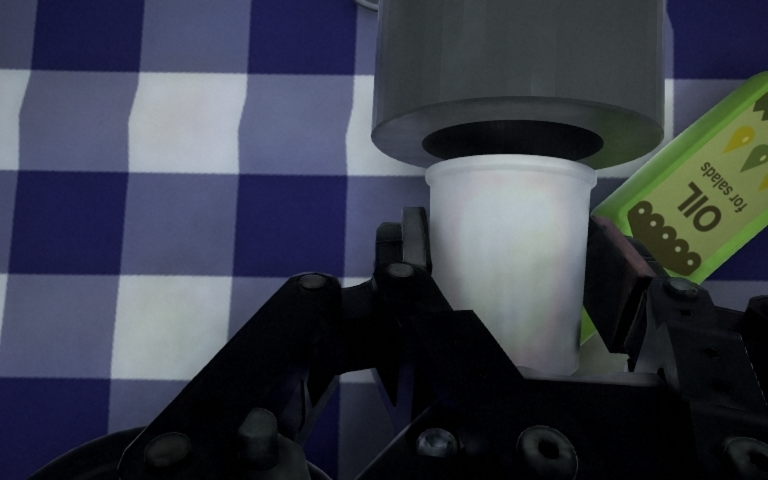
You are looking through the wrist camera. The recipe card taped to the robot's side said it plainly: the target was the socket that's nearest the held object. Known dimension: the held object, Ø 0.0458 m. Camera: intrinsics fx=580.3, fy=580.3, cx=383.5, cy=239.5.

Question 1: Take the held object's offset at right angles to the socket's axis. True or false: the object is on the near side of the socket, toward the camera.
False
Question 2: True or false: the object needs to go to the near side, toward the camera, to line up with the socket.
True
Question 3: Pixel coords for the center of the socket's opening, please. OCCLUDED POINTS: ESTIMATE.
(509,147)
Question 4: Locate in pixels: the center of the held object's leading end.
(508,175)
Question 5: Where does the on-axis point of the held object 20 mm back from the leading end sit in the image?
(505,247)
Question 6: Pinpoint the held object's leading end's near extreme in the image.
(509,153)
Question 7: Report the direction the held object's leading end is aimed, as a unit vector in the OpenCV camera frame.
[0.06, -0.99, 0.11]
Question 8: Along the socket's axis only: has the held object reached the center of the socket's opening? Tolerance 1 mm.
No
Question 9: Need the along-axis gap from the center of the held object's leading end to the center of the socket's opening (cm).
0.58
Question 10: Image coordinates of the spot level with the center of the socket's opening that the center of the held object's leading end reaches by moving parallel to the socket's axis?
(509,154)
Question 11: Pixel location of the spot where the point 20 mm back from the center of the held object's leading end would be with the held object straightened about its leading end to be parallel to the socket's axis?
(506,247)
